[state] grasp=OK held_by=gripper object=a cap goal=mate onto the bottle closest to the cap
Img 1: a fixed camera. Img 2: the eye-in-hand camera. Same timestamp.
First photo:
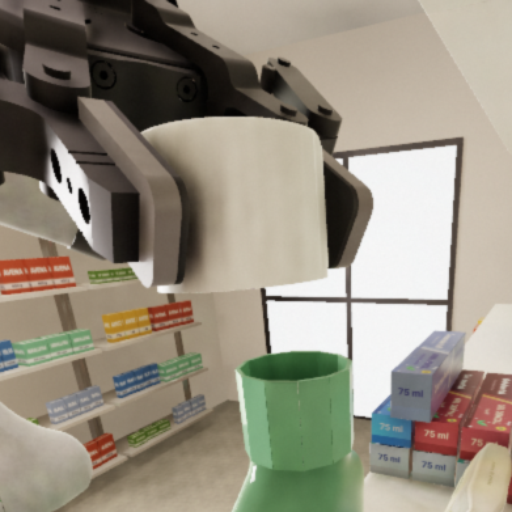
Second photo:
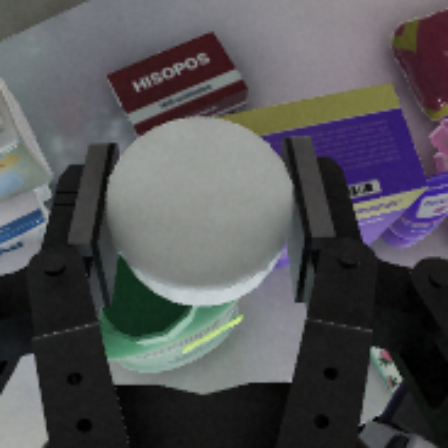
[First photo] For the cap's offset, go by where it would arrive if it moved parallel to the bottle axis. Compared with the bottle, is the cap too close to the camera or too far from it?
Too close

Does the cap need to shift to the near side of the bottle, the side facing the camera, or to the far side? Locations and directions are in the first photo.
far

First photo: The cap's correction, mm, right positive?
11.5 mm
